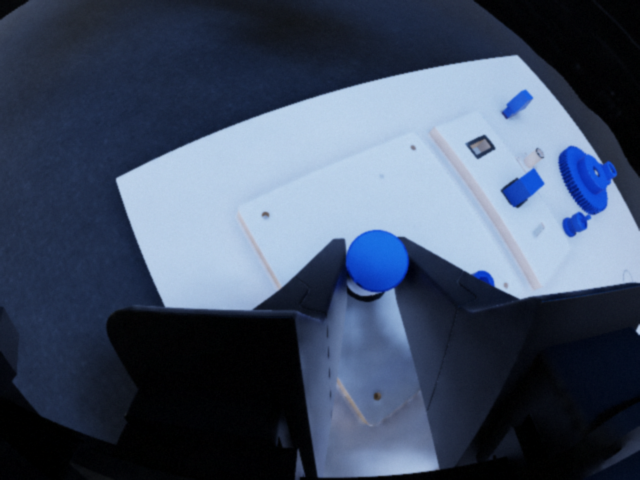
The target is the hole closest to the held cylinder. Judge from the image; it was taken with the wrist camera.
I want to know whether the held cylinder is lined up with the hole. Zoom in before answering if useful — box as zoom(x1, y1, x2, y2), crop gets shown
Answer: zoom(320, 150, 500, 330)
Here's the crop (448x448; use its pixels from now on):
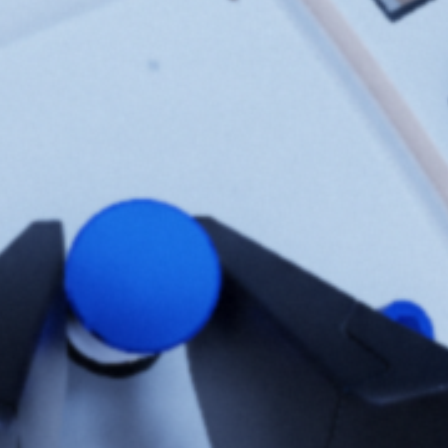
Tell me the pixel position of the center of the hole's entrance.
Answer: [113, 316]
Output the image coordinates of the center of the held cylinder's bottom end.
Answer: [112, 313]
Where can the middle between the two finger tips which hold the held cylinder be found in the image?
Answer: [109, 255]
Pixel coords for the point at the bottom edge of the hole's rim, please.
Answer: [115, 365]
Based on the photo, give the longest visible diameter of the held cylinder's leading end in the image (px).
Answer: 99 px
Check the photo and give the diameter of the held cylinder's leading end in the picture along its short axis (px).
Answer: 98 px
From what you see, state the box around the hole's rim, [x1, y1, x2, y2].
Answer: [65, 268, 159, 364]
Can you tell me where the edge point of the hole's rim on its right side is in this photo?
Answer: [159, 317]
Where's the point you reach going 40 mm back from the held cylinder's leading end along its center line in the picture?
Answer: [133, 285]
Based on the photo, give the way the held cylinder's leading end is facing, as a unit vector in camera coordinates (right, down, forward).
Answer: [0.08, 0.19, 0.98]
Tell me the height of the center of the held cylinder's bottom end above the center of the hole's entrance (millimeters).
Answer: 7.1 mm
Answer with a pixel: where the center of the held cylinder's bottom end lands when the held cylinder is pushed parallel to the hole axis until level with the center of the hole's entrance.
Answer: [98, 323]
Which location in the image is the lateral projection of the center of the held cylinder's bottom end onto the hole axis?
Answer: [127, 306]
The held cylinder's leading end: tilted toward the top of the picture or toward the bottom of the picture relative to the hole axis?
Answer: up
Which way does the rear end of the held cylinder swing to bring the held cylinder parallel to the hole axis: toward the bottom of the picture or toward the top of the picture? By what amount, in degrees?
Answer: up, 9°
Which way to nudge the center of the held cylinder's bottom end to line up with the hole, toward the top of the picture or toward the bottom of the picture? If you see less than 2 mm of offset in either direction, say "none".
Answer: none
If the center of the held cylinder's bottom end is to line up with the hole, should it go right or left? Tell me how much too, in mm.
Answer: right, 2.7 mm
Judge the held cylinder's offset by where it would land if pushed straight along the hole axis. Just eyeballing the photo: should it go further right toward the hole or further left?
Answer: It should go further right.
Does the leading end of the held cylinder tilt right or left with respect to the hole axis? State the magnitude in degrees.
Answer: right, 15°
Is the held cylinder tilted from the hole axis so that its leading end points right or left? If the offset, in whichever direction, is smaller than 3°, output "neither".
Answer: right
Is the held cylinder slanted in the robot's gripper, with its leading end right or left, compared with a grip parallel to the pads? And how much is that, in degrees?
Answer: right, 1°
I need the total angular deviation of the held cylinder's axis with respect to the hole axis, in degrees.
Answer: 18°
